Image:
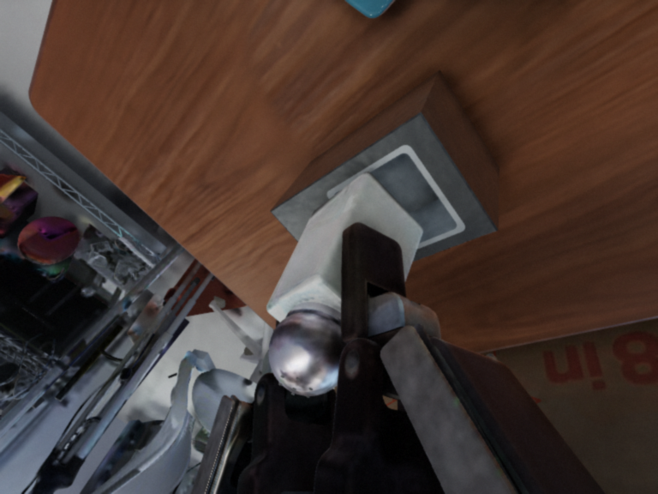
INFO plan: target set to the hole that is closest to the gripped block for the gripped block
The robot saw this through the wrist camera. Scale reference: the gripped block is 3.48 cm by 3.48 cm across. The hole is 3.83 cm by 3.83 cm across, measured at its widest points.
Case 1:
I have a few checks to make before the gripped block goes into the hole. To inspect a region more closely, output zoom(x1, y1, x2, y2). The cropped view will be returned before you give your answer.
zoom(200, 120, 540, 460)
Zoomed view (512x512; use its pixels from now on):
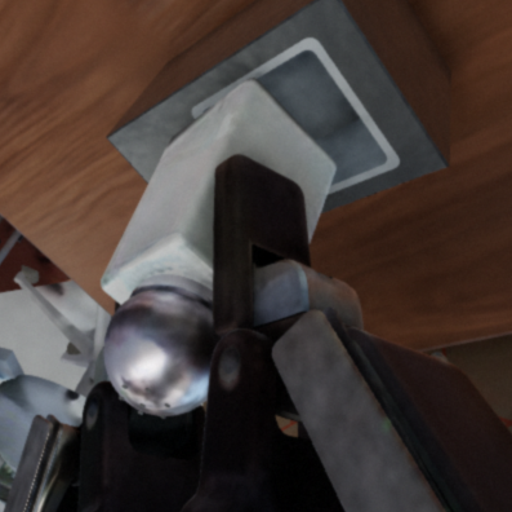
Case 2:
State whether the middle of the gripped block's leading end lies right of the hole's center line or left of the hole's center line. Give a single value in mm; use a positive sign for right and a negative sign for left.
-8.5
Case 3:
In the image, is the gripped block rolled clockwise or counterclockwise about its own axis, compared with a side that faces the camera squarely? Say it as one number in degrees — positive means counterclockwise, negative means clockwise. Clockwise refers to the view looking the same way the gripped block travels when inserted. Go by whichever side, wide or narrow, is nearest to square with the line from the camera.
-27.9
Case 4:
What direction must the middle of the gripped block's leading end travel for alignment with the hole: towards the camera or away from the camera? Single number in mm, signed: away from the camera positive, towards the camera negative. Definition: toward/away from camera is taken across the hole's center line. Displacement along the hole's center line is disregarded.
-6.6
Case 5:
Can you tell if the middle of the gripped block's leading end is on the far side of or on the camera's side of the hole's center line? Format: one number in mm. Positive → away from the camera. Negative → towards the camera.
6.6
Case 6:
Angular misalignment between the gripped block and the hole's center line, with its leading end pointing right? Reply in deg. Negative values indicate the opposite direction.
-1.2
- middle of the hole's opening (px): (291, 136)
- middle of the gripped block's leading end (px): (251, 150)
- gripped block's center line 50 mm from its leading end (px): (194, 283)
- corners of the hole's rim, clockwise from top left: (198, 113), (310, 46), (390, 161), (276, 207)
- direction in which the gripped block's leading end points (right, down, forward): [0.32, -0.63, 0.71]
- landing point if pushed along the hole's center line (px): (255, 142)
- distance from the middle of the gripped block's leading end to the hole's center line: 10.7 mm
